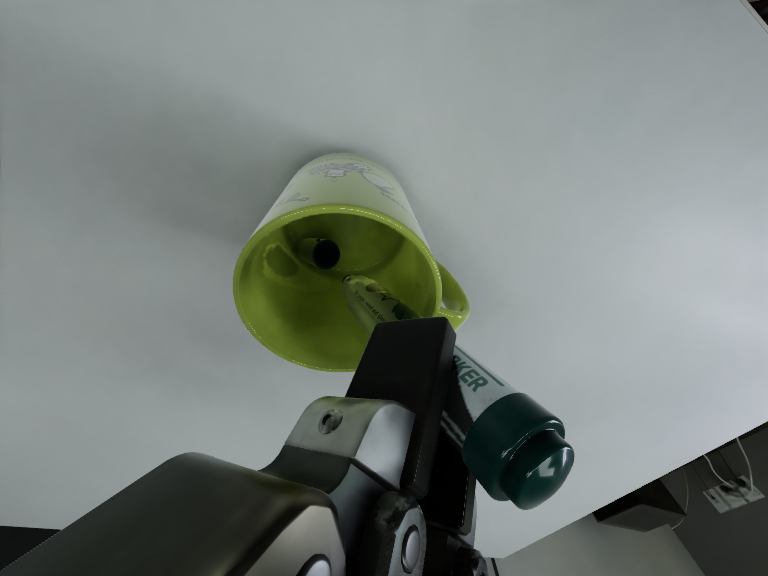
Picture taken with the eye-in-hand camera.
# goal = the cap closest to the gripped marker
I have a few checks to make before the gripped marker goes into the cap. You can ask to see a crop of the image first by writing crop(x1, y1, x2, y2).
crop(280, 200, 400, 320)
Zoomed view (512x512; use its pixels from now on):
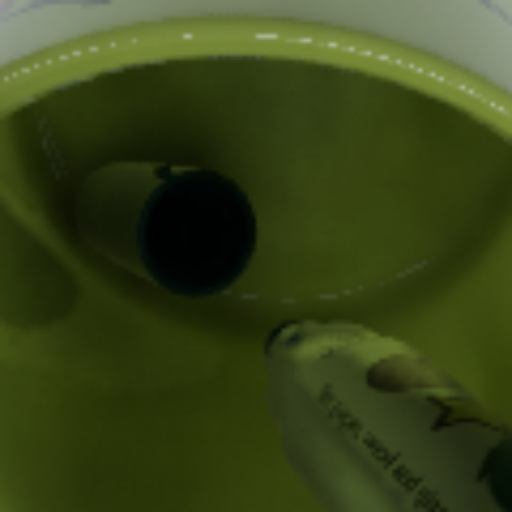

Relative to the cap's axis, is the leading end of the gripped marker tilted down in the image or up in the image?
Up

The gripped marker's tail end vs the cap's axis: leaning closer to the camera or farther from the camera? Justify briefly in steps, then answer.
Leading end at [282, 338]
30 mm back along its center line: [383, 438]
If it were straight, that would be at [426, 396]
The difference has a component of 24.0 px closer to the camera
At about 8.5 px/mm, that's 24.0 / 8.5 = 2.8 mm
Its tail end leans asin(2.8 / 30) = 5° that way, so its leading end points farther from the camera
=> Closer

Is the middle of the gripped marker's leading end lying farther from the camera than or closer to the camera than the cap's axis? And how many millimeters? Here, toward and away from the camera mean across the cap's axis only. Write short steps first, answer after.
Leading end at [282, 338], cap at [198, 233]
Gap along the axis ≈ 35.7 mm
Pushed straight in, it lands at [162, 289]
Its miss has a component of 15.9 px closer to the camera
Scale that way ≈ 6.8 px/mm
Offset = 15.9 / 6.8 = 2.3 mm
=> Closer, 2.3 mm

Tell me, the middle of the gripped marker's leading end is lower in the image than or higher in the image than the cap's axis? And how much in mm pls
Lower, 8.9 mm
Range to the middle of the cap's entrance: 18.1 cm
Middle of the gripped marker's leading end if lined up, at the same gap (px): [324, 271]
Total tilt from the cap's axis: 11°
